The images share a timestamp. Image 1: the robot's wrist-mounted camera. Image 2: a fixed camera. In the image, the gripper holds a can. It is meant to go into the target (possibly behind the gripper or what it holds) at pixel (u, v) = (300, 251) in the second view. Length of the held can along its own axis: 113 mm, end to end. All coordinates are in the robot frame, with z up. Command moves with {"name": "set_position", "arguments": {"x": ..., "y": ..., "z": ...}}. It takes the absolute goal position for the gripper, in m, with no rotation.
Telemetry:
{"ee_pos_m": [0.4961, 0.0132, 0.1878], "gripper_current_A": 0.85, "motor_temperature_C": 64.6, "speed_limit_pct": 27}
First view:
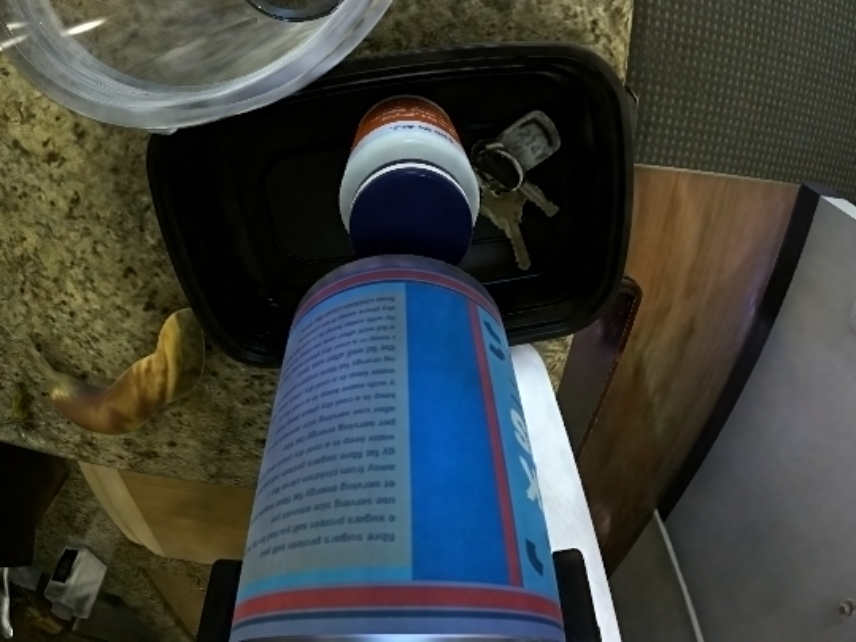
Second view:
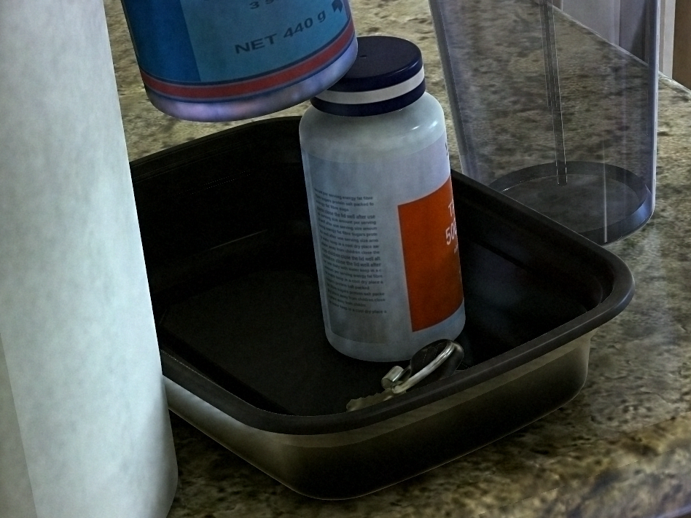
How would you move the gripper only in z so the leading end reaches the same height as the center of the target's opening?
{"name": "set_position", "arguments": {"x": 0.4961, "y": 0.0132, "z": 0.1174}}
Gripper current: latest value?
0.85 A
